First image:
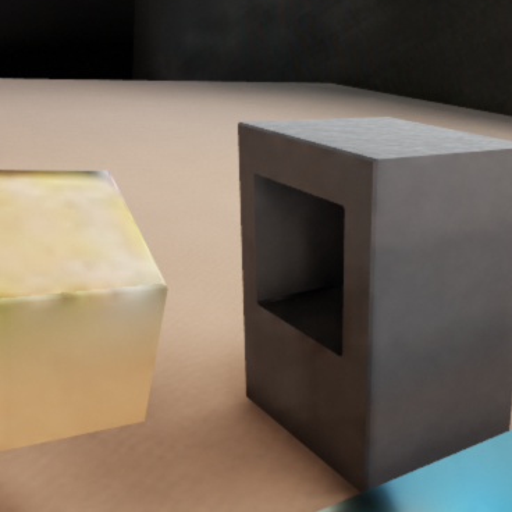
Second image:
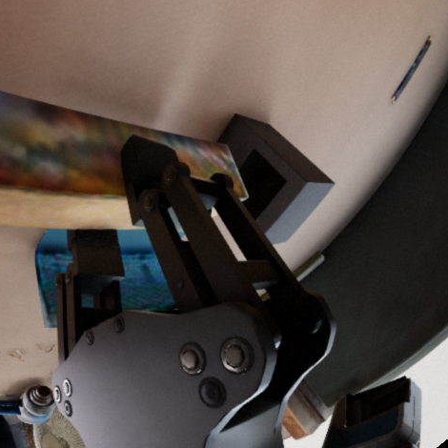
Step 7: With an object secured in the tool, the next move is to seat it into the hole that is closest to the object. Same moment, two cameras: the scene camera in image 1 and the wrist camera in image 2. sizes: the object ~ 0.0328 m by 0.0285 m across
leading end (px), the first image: [129, 293]
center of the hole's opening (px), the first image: [295, 260]
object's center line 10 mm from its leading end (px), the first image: [62, 299]
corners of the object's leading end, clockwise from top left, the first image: [110, 169], [173, 285], [148, 422], [95, 299]
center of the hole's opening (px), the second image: [252, 187]
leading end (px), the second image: [212, 186]
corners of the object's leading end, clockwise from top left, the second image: [180, 176], [226, 143], [249, 197], [197, 225]
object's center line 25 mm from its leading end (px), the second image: [175, 184]
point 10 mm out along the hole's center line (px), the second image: [241, 186]
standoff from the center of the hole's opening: 32.4 mm
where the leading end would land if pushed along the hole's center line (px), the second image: [251, 188]
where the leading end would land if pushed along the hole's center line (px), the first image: [298, 262]
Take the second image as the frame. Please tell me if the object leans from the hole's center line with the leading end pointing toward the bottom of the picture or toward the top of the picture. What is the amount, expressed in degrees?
up, 1°
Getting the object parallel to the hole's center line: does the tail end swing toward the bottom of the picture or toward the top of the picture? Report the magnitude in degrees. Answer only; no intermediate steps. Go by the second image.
up, 1°
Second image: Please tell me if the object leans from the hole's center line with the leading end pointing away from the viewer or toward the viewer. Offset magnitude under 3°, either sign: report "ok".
away
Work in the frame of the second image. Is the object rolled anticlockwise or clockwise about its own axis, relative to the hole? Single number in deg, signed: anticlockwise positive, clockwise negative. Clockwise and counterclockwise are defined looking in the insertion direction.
-21
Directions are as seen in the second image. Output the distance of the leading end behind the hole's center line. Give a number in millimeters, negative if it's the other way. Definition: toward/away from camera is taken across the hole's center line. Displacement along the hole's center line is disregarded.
0.8
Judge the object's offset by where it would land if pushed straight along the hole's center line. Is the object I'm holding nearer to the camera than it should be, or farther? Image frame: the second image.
It's farther than it should be.
